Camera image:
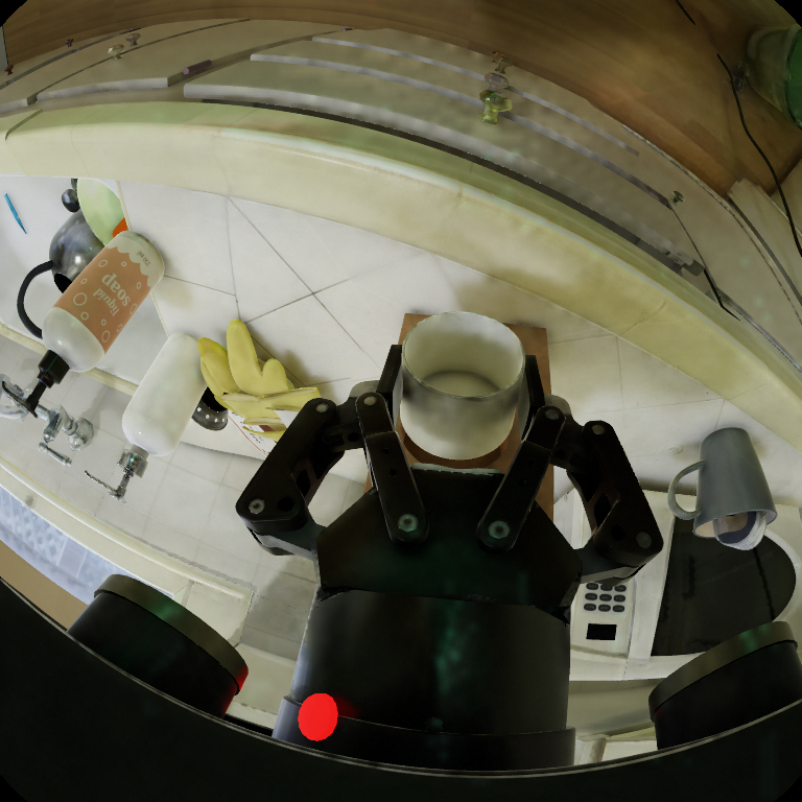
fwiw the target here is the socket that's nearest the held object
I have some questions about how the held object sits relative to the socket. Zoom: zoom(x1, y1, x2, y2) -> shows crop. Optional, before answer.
zoom(300, 280, 560, 540)
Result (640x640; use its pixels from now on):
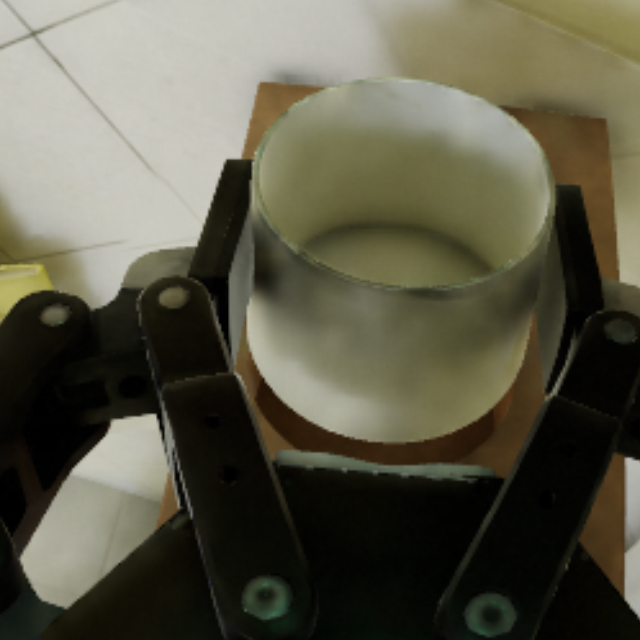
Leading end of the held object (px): (386, 328)
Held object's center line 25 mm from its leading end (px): (392, 266)
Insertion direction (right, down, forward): [0.06, 0.54, 0.84]
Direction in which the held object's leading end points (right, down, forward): [0.07, 0.52, 0.85]
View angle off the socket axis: 29°
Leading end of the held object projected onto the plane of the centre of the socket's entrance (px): (379, 380)
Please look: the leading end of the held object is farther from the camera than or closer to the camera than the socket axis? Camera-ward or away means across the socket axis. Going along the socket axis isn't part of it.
Closer
